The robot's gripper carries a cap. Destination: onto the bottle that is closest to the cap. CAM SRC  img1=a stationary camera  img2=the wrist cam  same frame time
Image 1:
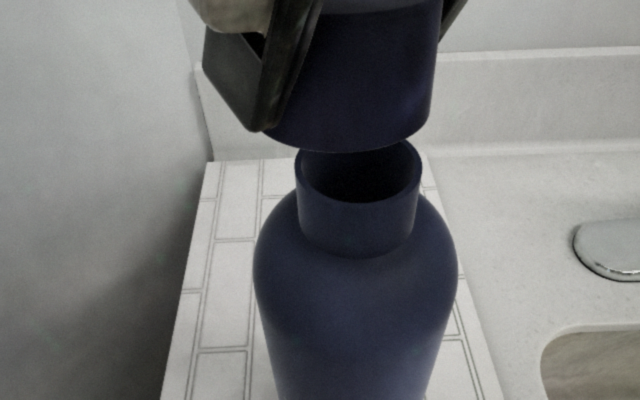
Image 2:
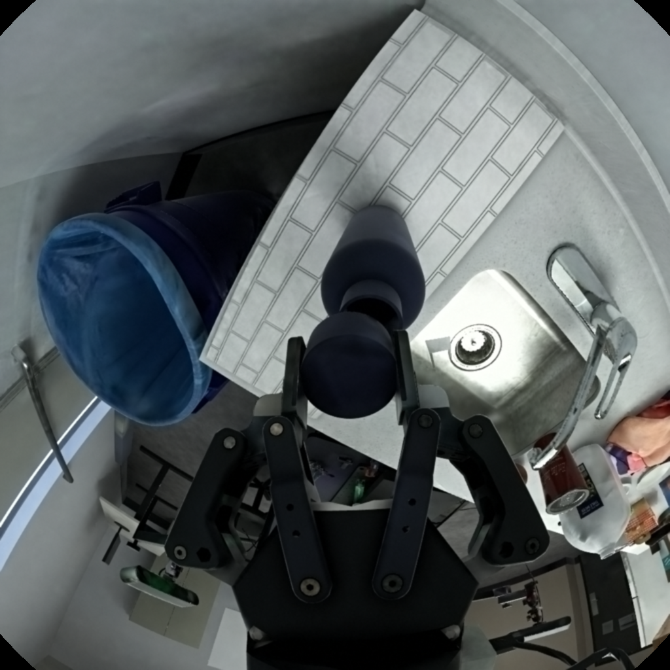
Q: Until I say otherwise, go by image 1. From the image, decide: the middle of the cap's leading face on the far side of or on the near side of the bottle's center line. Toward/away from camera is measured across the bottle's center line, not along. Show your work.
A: Image 1: leading end at [339, 109], bottle at [357, 162]
Image 2: leading end at [350, 351], bottle at [369, 324]
Let g be the gap along the axis, d the offset away from image 1's camera, and s the offset to the right in image 1
s ≈ -5.0 mm
In image 1 it looks 12.6 mm out along the axis: 0.76 g + 0.65 d + 0.02 s = 12.6
In image 2 it looks 14.1 mm out along the axis: 0.5 g - 0.7 d + 0.51 s = 14.1
Solving: g = 23.0 mm, d = -7.4 mm
So: Near side
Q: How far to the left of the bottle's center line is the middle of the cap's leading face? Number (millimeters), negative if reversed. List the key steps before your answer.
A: Leading end at [339, 109], bottle at [357, 162]
Gap along the axis ≈ 22.9 mm
Pushed straight on, it lands at [339, 179]
Its miss has a component of 17.9 px left
Scale that way ≈ 3.57 px/mm
Offset = 17.9 / 3.57 = 5.0 mm
So: 5.0
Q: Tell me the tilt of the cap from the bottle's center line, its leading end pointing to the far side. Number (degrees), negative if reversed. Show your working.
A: If it were straight, the cap would be seen about 56° from end-on
It's seen about 65° from end-on
Its back end leans 65 - 56 = 9° to the far side, so its leading end points to the near side
So: -9
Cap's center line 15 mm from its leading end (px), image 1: [339, 47]
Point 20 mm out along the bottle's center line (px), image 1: [359, 103]
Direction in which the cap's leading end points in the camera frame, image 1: [0.03, 0.81, 0.59]
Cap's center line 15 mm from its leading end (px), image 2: [349, 366]
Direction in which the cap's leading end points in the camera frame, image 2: [0.06, -0.42, 0.91]
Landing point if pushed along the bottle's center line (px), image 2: [354, 327]
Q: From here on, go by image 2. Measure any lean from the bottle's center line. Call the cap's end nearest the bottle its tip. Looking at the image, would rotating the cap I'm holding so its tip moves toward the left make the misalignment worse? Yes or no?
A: Yes
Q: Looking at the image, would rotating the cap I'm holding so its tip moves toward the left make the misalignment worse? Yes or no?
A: Yes
